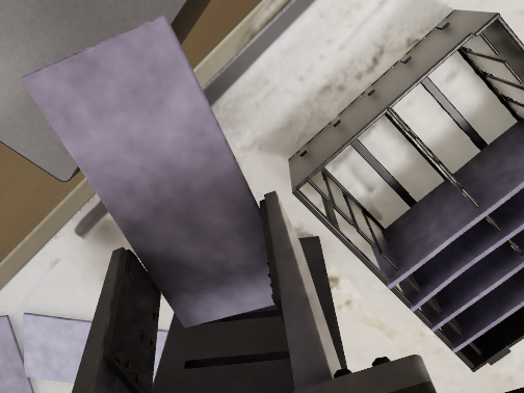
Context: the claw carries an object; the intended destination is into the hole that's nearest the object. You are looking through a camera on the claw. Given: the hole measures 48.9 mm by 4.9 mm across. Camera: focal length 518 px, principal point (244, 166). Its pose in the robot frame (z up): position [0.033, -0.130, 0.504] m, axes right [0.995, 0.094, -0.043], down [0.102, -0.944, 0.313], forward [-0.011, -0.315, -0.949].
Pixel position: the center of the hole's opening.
(246, 358)
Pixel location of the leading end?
(241, 311)
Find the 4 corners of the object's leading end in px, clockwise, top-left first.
(187, 323), (299, 294), (299, 299), (186, 328)
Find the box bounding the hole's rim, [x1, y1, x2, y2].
[183, 348, 309, 369]
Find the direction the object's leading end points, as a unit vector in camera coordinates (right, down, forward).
[0.39, 0.81, 0.43]
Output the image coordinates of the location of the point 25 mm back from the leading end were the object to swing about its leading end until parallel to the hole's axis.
(231, 251)
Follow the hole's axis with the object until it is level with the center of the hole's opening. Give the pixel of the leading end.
(250, 363)
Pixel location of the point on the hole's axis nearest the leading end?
(237, 307)
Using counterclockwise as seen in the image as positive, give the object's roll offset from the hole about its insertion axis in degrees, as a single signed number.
-5
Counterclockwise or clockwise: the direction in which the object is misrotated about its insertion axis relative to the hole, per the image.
clockwise
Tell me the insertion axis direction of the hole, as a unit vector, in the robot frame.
[0.24, -0.97, 0.00]
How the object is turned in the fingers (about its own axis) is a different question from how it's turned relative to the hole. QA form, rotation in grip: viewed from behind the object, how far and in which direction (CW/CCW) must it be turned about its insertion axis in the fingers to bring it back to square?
6° CCW
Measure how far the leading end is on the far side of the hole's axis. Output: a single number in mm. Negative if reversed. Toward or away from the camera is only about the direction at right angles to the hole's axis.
-3.3
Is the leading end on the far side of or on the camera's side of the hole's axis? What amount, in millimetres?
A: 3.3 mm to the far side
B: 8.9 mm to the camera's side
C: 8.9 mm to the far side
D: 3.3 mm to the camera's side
D
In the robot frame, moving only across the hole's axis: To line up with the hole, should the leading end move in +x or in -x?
-x
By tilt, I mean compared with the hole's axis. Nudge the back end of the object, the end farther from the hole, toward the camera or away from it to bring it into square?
Away from it
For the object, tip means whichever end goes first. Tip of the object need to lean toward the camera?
Yes
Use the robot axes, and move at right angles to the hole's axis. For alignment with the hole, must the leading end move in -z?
yes
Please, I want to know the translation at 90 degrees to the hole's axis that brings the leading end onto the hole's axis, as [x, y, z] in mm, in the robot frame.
[-1.8, -0.4, -3.1]
